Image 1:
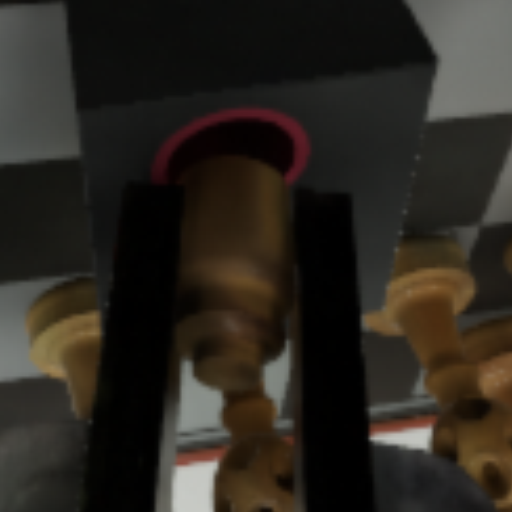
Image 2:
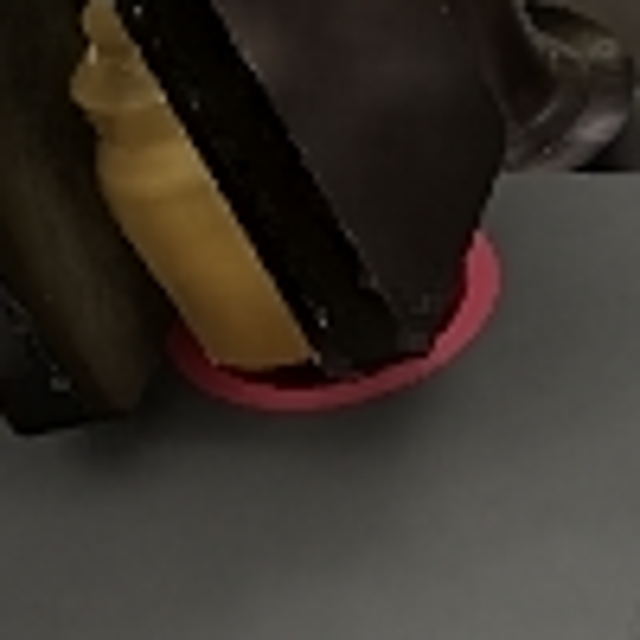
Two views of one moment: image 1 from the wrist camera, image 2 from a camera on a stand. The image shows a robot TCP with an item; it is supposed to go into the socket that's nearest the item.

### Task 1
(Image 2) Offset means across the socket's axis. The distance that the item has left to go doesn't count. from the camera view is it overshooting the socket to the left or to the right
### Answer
to the left
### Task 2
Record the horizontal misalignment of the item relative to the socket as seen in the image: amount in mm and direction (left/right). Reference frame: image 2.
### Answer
1 mm left
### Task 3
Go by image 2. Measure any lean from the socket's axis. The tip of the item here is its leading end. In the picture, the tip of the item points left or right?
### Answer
right
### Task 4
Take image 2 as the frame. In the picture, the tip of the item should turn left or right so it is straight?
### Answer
left
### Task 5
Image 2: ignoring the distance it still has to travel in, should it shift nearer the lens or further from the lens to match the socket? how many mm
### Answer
further from the lens, 2 mm
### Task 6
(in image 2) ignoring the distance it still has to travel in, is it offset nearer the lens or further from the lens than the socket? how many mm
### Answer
nearer the lens, 2 mm
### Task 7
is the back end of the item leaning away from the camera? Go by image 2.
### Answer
yes
